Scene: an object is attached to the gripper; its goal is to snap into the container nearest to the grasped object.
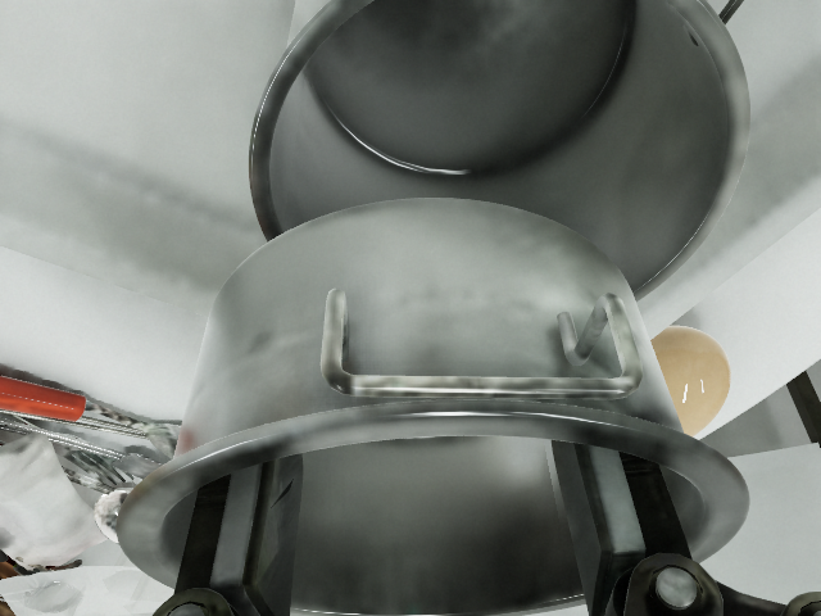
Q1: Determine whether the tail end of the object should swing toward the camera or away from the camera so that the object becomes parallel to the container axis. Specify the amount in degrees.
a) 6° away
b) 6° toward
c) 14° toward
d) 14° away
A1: b
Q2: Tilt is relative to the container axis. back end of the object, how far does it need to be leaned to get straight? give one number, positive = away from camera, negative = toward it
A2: -6°
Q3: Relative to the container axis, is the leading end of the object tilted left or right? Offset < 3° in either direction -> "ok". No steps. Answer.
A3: ok
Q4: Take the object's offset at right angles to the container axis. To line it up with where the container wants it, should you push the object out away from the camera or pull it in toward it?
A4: Pull in
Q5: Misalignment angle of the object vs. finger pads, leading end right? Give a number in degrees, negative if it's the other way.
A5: 0
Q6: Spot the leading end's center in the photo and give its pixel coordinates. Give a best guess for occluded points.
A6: [421, 336]
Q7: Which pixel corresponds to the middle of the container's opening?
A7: [496, 196]
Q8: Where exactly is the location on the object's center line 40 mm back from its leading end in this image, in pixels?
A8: [431, 526]
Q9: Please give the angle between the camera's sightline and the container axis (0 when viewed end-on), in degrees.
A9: 39°
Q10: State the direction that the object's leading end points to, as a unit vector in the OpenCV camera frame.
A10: [-0.03, -0.80, 0.60]
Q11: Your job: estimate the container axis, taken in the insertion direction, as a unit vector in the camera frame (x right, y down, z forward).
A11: [-0.04, -0.73, 0.68]
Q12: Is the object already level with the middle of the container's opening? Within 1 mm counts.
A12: no
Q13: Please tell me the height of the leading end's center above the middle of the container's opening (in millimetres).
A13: 14.7 mm
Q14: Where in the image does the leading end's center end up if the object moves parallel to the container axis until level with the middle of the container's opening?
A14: [418, 287]
